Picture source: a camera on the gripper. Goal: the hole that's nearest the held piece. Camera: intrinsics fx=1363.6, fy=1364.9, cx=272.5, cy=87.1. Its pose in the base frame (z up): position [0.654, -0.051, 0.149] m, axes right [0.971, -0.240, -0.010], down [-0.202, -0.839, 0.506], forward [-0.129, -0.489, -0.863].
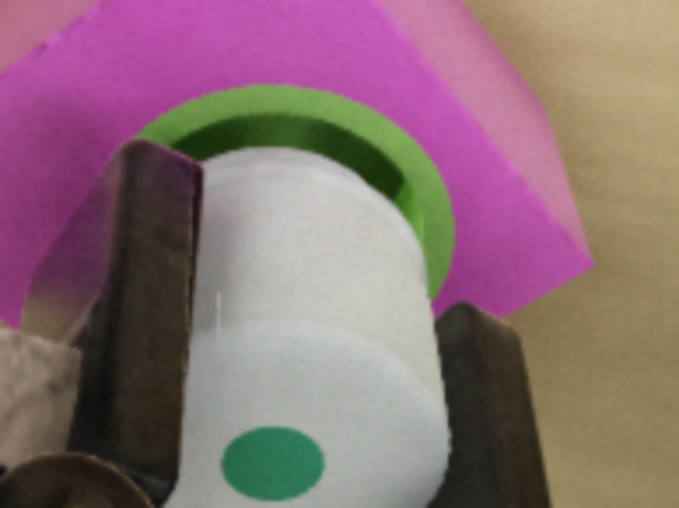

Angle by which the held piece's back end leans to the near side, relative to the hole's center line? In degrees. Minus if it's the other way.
-0.3
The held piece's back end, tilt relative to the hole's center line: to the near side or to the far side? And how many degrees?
0.3° to the far side
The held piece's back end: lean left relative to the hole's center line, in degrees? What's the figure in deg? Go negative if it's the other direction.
-1.4
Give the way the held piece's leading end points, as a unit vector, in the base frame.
[-0.02, 0.01, -1.00]
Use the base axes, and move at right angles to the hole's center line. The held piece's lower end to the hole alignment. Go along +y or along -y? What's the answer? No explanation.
-y
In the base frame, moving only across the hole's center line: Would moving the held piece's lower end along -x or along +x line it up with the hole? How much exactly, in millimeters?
0.2 mm -x
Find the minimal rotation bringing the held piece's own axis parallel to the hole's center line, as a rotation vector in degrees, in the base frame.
[-1, -1, 0]
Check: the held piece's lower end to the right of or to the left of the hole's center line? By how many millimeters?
0.4 mm left
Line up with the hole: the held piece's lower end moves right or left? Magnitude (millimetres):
0.4 mm right
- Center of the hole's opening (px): [272, 241]
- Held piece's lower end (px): [268, 251]
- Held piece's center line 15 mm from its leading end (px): [270, 352]
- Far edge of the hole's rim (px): [270, 355]
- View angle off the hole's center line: 36.8°
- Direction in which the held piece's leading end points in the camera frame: [-0.02, -0.51, 0.86]
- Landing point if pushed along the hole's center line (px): [269, 223]
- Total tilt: 1.5°
